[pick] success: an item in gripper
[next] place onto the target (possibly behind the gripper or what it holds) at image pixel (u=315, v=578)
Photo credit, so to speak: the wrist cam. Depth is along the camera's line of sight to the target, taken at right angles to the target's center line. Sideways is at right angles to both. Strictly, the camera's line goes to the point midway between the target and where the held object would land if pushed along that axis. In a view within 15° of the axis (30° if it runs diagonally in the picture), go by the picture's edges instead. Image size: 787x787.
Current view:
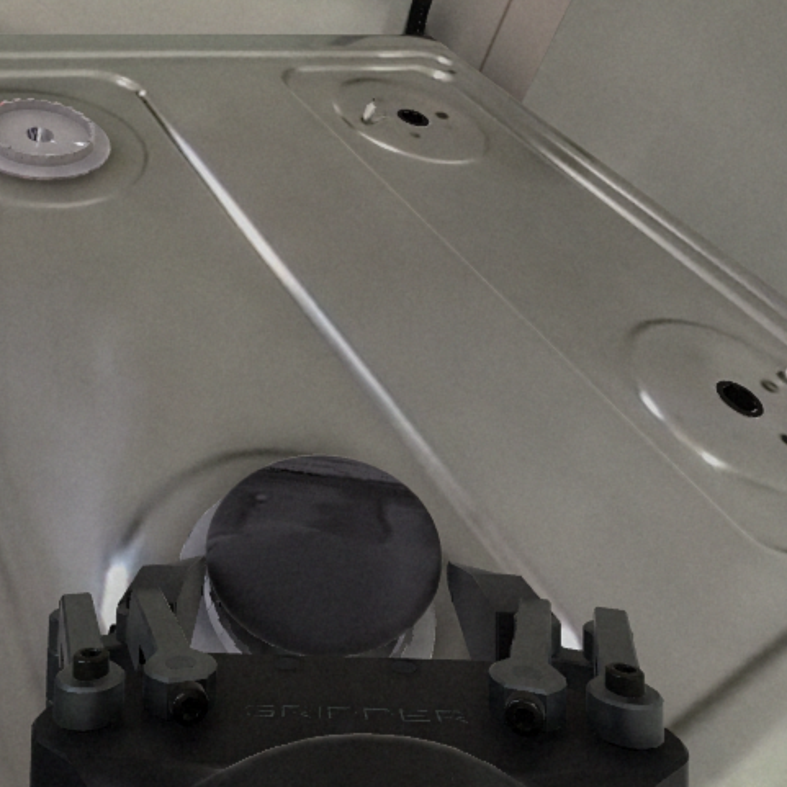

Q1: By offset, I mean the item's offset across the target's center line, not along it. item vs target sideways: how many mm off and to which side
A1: 2.0 mm, left

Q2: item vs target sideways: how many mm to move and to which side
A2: 2.0 mm, right

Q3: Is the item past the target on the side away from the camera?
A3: Yes

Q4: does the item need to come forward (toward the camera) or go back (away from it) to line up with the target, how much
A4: forward, 3.1 mm

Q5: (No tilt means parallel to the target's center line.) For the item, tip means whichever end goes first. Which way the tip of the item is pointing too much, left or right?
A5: It points too much to the right.

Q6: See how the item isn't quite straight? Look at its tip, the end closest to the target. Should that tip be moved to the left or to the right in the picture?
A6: Left

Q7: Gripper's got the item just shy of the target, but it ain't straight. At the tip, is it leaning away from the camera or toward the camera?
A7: Toward

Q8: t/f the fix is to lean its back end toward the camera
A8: true
